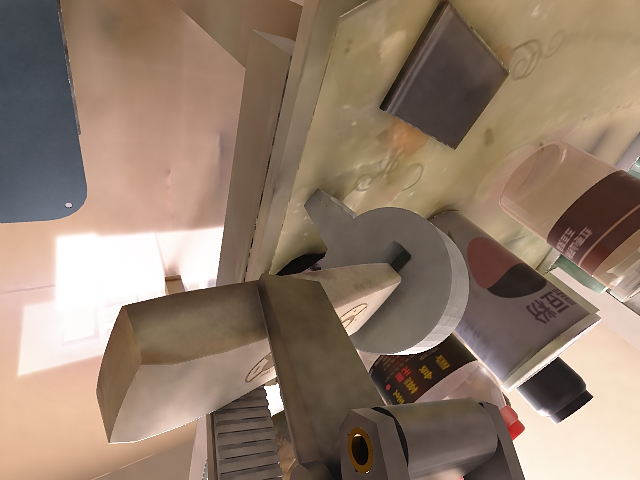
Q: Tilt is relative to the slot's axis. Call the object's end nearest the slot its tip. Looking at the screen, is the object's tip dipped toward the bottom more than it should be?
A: No

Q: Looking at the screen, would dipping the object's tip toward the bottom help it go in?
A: Yes

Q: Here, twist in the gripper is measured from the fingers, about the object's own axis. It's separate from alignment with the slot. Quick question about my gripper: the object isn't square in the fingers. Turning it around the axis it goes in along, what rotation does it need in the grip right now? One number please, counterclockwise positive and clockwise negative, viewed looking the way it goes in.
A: 1.9°

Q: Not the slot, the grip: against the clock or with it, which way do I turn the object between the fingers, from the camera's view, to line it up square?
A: against

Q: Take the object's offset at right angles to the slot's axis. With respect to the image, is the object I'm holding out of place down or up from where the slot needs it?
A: down

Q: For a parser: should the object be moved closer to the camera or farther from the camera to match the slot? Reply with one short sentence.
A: It should be moved farther from the camera.

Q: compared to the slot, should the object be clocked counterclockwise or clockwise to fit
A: counterclockwise
